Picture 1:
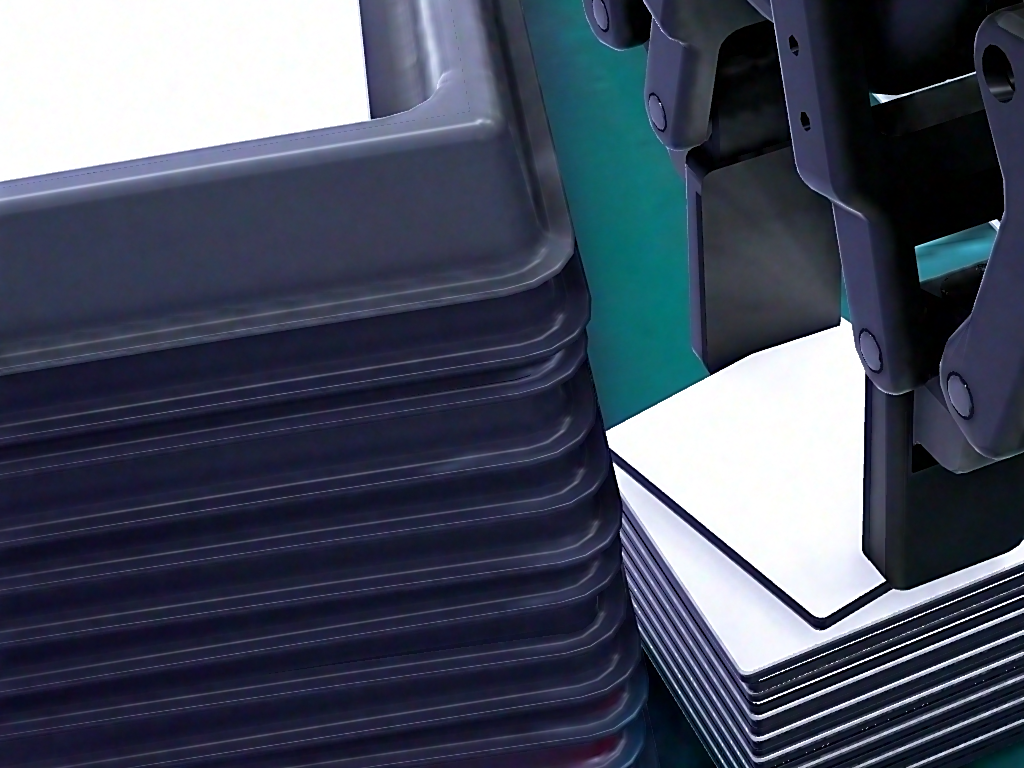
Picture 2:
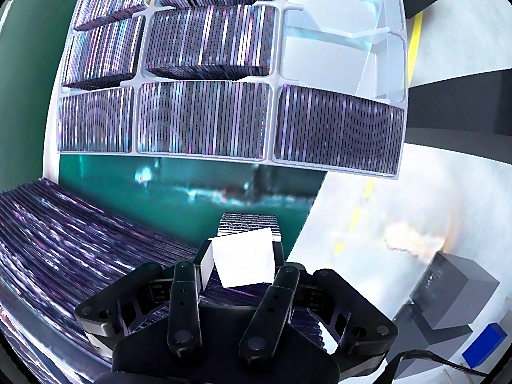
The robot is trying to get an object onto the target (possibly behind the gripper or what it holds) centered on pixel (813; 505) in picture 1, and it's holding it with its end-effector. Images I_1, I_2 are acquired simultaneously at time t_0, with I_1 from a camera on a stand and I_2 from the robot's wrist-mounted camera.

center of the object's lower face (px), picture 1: [826, 466]
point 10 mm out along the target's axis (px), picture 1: [808, 452]
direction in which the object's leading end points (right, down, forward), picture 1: [0.06, 0.77, 0.63]
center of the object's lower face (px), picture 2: [245, 258]
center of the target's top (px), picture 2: [248, 259]
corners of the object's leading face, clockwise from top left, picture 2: [207, 237], [270, 225], [281, 277], [223, 286]
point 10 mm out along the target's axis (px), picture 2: [247, 266]
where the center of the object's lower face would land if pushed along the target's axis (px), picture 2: [245, 255]
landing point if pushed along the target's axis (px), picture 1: [828, 488]
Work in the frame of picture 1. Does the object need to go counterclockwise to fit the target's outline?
No
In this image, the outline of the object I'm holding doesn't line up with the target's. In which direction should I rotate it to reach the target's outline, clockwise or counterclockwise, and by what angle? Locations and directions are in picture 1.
Clockwise, 14°.
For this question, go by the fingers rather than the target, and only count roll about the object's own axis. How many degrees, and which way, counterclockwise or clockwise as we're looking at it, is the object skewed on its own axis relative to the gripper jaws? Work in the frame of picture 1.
13 degrees counterclockwise
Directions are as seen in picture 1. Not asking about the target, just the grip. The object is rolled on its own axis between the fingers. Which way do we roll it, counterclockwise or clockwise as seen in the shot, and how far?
Clockwise, 13°
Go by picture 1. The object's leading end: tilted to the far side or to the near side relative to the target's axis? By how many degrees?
near side, 1°
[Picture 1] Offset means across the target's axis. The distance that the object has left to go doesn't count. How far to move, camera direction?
3 mm toward the camera.
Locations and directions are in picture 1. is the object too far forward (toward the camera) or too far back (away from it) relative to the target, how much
too far back, 3 mm
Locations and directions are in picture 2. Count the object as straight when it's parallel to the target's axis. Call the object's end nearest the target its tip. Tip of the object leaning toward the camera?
No
